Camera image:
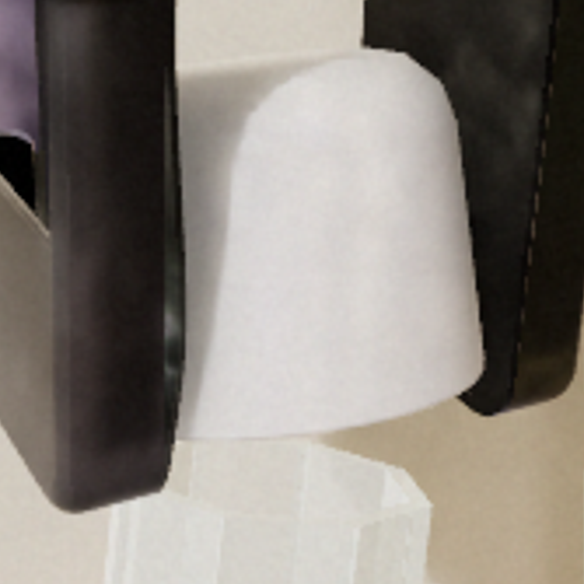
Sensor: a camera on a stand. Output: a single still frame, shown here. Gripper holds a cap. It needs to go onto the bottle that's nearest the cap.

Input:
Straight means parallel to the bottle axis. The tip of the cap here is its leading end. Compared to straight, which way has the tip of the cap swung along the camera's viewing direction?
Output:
Away from the camera

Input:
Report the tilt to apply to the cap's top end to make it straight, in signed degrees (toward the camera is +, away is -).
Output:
-3°

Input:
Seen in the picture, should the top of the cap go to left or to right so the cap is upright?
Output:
right

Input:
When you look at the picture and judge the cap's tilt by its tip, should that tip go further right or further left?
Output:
The tip should go further left.
